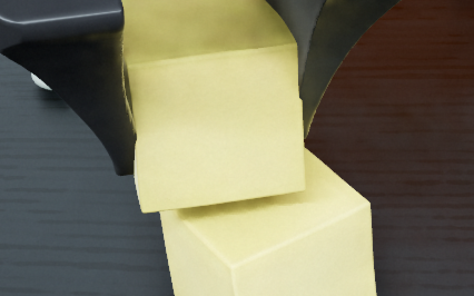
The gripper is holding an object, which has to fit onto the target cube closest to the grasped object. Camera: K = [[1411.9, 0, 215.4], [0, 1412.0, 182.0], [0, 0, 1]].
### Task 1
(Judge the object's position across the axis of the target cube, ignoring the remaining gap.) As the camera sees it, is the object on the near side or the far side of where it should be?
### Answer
the far side
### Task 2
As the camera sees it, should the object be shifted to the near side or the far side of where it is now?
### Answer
the near side
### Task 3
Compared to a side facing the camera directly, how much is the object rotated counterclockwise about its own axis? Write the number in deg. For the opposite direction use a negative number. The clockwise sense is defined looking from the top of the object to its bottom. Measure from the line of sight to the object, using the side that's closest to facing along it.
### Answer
7
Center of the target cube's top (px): (259, 194)
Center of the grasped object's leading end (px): (212, 160)
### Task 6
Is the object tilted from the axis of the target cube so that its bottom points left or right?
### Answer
Left
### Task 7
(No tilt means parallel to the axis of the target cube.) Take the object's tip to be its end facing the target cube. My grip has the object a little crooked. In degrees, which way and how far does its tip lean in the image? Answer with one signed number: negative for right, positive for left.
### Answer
5°
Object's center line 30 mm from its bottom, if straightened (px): (191, 40)
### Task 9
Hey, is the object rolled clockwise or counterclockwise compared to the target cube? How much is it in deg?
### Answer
Clockwise, 20°
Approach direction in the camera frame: [0.14, 0.79, 0.60]
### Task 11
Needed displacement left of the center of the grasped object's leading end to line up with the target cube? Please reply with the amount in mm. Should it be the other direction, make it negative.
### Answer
-8.8
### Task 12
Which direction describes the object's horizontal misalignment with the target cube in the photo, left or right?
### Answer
Left
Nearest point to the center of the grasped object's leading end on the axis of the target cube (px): (255, 168)
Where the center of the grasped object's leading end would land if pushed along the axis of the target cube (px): (216, 185)
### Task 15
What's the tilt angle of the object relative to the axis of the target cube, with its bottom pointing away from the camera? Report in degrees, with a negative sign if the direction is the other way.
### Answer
-2
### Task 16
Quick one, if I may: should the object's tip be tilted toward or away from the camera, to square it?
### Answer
Away
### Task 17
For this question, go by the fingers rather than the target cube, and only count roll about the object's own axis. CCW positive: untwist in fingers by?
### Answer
+2°
